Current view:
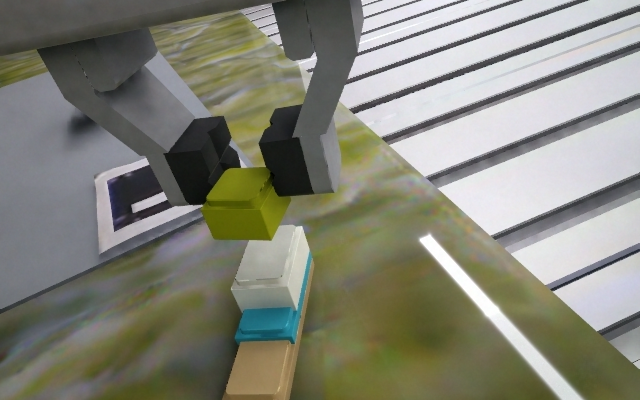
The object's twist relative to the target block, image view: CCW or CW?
CW

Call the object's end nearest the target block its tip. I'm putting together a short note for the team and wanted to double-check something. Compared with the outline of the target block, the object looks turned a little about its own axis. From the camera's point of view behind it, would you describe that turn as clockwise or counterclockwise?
Clockwise

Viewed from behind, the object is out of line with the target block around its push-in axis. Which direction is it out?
Clockwise

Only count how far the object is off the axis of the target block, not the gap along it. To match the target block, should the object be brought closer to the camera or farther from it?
Farther

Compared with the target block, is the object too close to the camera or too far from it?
Too close

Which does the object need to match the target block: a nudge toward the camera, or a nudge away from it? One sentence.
It needs a nudge away from the camera.

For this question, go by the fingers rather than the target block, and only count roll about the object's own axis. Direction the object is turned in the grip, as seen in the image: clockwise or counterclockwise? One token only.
clockwise

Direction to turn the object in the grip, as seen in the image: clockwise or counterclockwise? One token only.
counterclockwise
